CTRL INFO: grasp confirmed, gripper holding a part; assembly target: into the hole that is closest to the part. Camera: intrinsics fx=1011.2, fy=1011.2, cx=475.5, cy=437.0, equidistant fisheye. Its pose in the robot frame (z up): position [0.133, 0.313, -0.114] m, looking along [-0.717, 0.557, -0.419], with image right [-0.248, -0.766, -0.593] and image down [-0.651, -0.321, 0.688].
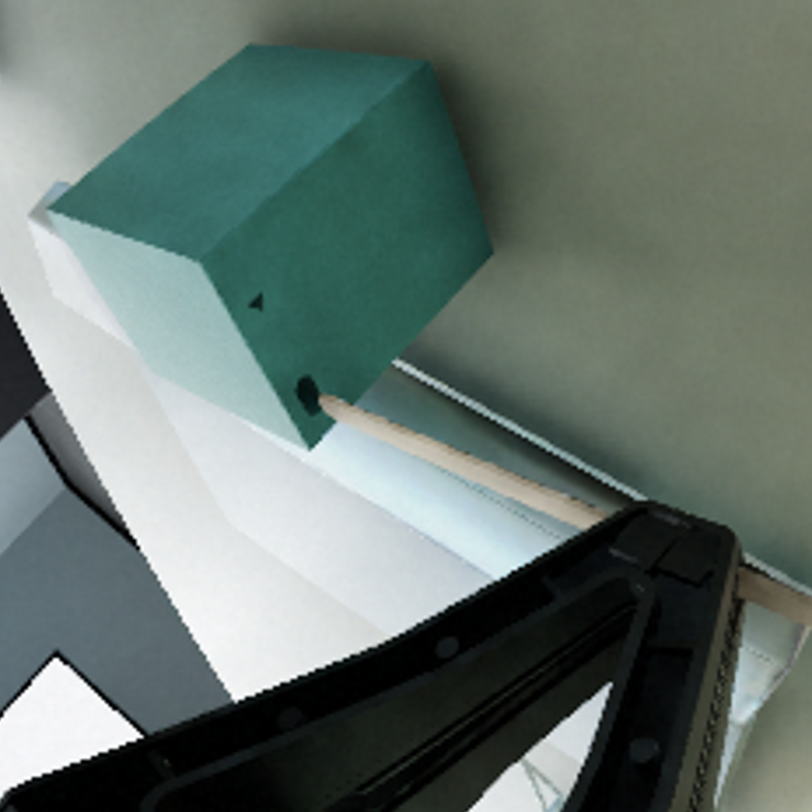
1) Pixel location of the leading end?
x=322, y=402
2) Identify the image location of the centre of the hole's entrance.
x=309, y=396
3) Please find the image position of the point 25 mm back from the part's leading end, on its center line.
x=426, y=447
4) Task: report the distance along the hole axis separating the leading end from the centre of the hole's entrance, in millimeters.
3
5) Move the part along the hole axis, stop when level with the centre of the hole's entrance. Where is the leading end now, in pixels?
x=309, y=397
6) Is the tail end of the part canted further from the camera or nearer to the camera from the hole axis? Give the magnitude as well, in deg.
6.7° nearer
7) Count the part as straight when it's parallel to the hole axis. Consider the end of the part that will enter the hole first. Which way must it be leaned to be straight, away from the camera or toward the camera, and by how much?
Toward the camera, 6.7°
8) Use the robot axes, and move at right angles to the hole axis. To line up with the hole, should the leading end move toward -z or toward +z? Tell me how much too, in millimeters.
0 mm
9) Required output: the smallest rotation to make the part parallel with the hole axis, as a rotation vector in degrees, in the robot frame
[3, 0, -6]
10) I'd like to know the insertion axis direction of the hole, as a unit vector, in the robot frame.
[0.00, 1.00, 0.00]
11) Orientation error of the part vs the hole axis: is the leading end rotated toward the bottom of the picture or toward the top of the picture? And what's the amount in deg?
0.5° down
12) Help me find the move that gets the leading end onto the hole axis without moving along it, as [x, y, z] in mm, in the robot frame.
[0.2, 0.0, -0.1]
